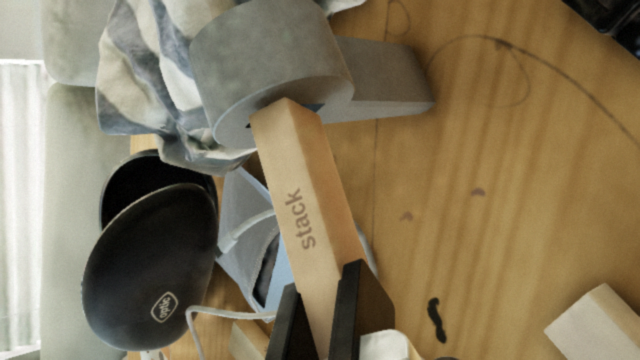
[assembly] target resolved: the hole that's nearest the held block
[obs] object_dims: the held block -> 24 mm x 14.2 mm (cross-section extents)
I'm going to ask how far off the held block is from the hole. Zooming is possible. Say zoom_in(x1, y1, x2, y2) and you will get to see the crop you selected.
zoom_in(160, 10, 510, 360)
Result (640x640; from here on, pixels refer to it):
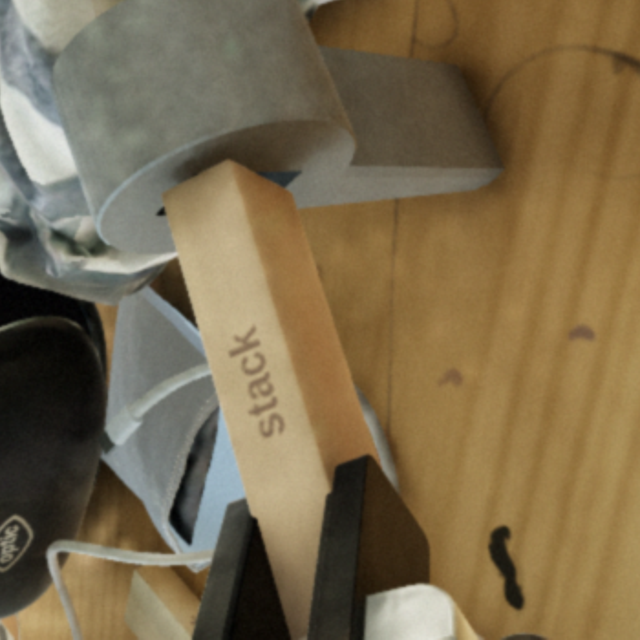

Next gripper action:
Tilt the held block's tail end 4 degrees to the right, pivoting on its leading end. Roll it 27 degrees anticlockwise, as seen from its tail end. Move the held block 9 mm away from the viewer. Then slide it straight in.

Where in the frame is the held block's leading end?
[228, 191]

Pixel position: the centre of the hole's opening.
[230, 193]

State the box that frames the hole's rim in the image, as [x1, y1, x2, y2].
[154, 170, 303, 216]

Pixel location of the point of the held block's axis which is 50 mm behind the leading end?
[311, 464]

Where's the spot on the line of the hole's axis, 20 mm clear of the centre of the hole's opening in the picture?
[266, 290]

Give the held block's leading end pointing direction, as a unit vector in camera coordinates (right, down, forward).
[-0.29, -0.92, 0.26]

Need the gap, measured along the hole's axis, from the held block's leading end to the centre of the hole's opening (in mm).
3 mm

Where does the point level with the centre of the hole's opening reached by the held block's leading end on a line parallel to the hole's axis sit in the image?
[222, 176]

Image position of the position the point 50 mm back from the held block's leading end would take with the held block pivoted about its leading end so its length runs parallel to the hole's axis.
[329, 458]

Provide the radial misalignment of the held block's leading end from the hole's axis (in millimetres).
9 mm
